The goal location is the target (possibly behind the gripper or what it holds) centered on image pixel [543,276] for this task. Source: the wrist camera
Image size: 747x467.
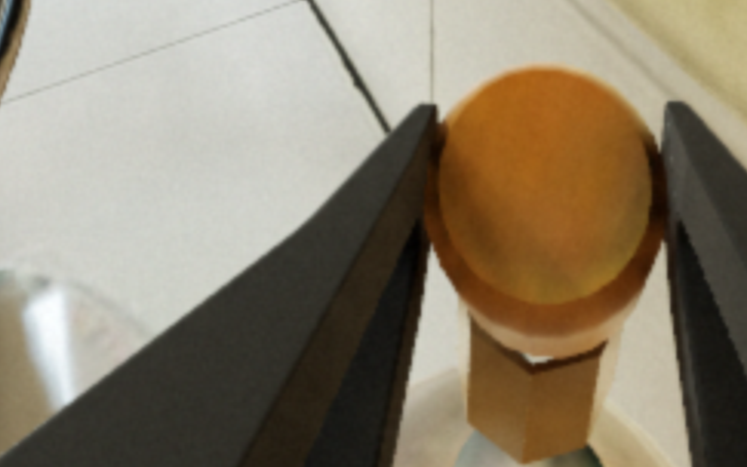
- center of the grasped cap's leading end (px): (548, 228)
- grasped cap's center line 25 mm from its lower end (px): (555, 183)
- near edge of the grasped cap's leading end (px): (533, 359)
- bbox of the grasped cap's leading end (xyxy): [444, 121, 652, 358]
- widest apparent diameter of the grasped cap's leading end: 238 px
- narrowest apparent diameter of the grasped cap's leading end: 206 px
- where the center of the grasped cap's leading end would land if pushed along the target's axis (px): (544, 266)
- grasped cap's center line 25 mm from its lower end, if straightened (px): (560, 116)
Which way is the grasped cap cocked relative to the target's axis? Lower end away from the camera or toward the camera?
away
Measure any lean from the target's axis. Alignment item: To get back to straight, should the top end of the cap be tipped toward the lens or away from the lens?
The top end should be tipped 23° away from the lens.
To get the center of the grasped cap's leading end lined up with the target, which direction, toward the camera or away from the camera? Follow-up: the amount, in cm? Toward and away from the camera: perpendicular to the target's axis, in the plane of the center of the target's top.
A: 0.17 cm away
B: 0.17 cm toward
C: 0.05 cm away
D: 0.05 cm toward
B
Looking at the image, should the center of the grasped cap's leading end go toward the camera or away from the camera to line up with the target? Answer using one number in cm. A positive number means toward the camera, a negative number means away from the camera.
0.17
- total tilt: 23°
